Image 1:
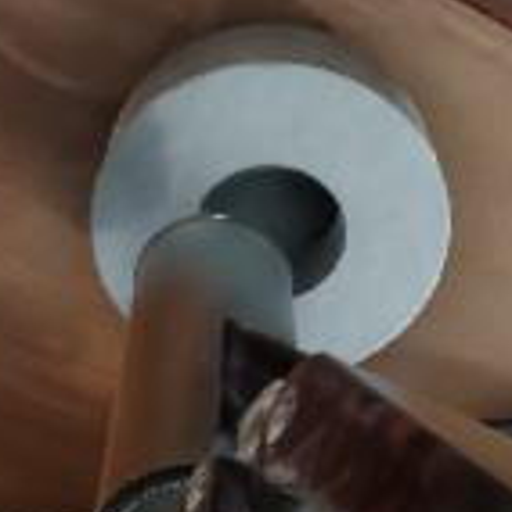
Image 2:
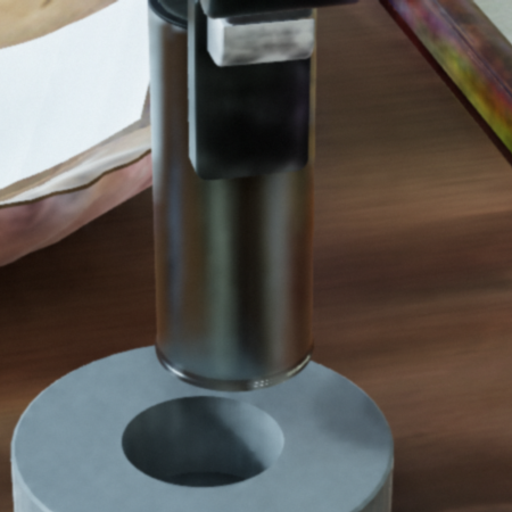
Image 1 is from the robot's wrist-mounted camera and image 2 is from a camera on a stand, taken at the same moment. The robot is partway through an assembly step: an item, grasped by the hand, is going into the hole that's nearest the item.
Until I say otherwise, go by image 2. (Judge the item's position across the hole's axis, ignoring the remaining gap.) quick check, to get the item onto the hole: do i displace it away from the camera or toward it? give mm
toward the camera, 9.7 mm

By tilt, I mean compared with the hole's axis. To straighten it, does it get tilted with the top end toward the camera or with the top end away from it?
Top away

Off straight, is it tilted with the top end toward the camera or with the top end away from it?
Top toward

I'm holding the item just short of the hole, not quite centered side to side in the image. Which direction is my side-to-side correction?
Leftward.
